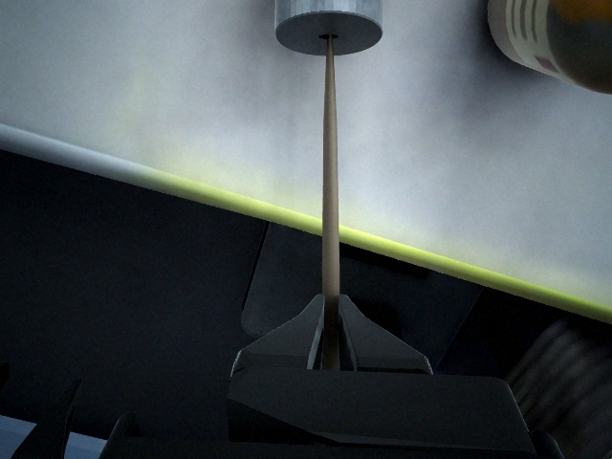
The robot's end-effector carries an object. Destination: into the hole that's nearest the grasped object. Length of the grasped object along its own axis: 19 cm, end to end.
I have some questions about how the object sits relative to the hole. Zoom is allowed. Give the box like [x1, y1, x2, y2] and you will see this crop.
[280, 10, 380, 110]
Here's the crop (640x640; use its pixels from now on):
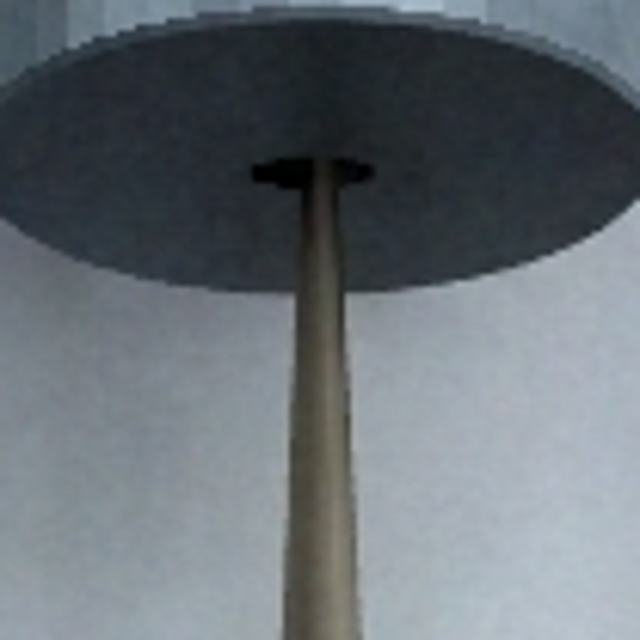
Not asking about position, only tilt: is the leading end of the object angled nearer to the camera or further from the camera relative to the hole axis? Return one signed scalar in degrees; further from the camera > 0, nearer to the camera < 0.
-5
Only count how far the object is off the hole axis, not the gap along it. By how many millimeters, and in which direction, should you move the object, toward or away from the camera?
2.9 mm away from the camera
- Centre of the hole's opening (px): (312, 173)
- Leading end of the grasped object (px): (319, 163)
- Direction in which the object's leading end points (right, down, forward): [-0.01, -1.00, -0.09]
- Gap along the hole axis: 0.6 mm
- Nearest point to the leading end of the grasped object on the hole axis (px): (312, 181)
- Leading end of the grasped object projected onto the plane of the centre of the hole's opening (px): (319, 154)
